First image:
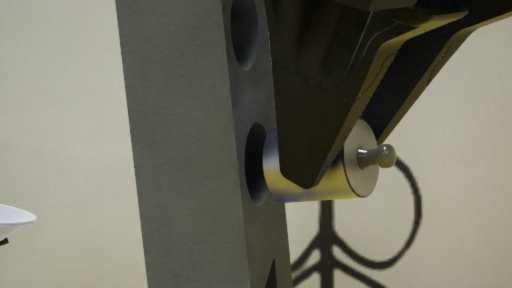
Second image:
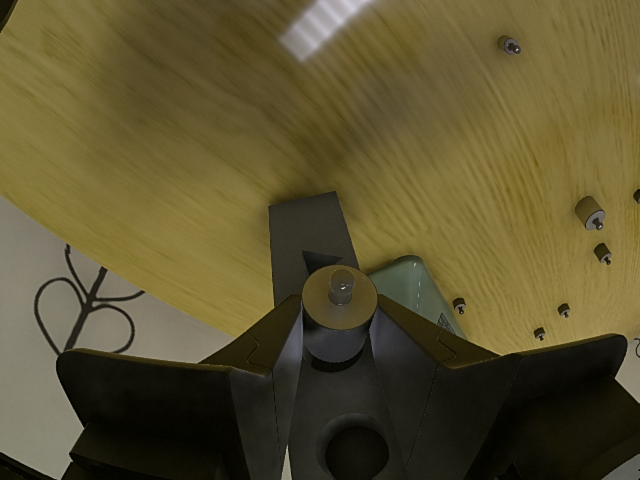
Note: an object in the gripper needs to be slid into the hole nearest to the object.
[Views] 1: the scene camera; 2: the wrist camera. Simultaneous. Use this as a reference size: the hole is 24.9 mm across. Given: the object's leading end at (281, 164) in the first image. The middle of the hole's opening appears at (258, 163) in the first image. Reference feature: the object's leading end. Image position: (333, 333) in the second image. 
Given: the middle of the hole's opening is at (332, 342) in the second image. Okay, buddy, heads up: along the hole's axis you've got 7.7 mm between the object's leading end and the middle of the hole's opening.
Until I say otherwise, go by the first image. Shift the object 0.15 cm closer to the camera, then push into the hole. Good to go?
Not yet. That move goes the wrong way. Tilt the object's back end 3° down in the image and 11° farther from the camera, pivoting on its leading end. Shift the object 0.15 cm farther from the camera. Then guide it straight in.
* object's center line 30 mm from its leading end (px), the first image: (371, 157)
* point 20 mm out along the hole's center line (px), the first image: (322, 162)
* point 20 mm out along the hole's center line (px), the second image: (324, 316)
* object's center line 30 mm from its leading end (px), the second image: (340, 289)
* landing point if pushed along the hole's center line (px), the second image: (336, 342)
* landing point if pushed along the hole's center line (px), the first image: (256, 164)
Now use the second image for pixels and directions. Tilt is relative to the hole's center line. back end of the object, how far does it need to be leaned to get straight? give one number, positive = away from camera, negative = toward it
+6°
